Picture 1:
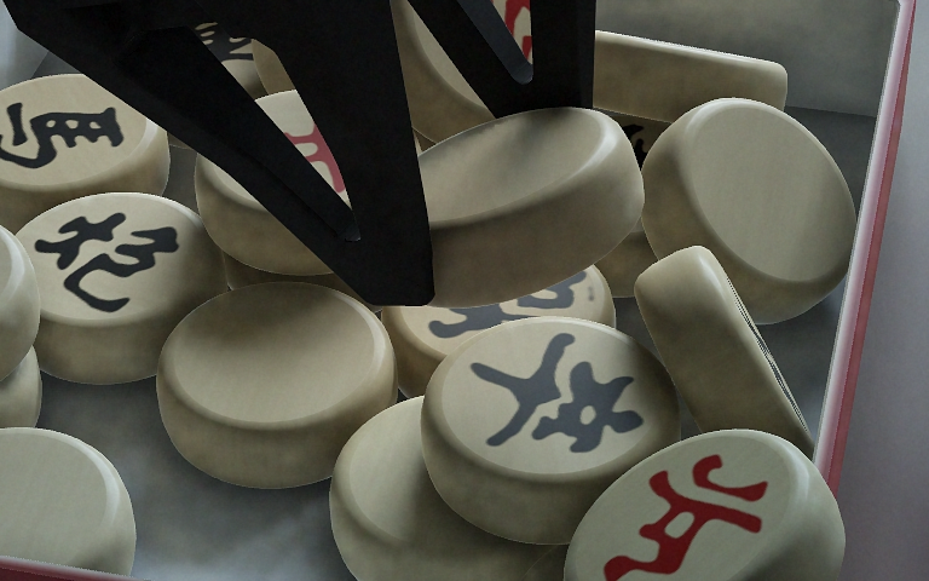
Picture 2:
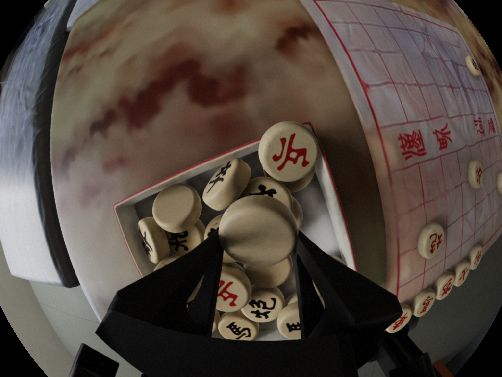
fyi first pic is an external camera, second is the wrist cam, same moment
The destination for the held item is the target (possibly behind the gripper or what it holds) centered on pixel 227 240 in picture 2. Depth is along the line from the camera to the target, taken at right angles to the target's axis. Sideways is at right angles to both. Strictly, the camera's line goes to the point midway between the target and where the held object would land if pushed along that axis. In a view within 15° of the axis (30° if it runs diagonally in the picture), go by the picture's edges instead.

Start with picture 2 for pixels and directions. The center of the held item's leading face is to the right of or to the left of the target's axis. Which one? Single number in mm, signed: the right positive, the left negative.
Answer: +16.8
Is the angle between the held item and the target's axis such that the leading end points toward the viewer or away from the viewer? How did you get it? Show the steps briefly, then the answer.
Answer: If it were straight, the held item would be seen about 14° from end-on
It's seen about 37° from end-on
Its tail end leans 37 - 14 = 23° away from the viewer, so its leading end points toward the viewer
So: toward
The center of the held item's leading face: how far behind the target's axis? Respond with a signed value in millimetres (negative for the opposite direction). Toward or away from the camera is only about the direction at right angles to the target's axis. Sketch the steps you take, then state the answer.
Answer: Picture 2: leading end at [259, 225], target at [227, 240]
Picture 1: leading end at [522, 245], target at [497, 297]
Let g be the gap along the axis, d the offset away from picture 2's camera, and s the offset to the right in picture 2
s ≈ 16.8 mm
In picture 2 it looks -18.0 mm out along the axis: 0.36 g + 0.92 d - 0.13 s = -18.0
In picture 1 it looks 8.6 mm out along the axis: 0.75 g + 0.55 d - 0.35 s = 8.6
Solving: g = 44.8 mm, d = -34.7 mm
So: -34.7
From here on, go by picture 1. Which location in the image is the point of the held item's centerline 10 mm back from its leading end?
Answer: [502, 194]
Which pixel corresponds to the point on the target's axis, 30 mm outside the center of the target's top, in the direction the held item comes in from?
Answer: [494, 175]
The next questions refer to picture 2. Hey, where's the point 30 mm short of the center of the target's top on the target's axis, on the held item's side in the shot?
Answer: [220, 253]
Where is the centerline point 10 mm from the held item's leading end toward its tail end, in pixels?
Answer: [258, 235]
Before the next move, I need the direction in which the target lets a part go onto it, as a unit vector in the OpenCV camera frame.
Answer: [0.06, -0.04, 1.00]
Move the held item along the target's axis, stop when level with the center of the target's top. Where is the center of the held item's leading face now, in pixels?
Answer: [260, 213]
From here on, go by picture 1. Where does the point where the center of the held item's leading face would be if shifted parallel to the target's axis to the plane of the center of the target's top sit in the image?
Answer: [525, 433]
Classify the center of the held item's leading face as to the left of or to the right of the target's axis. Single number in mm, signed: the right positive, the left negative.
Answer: +4.6
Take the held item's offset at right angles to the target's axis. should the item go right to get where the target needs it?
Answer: no
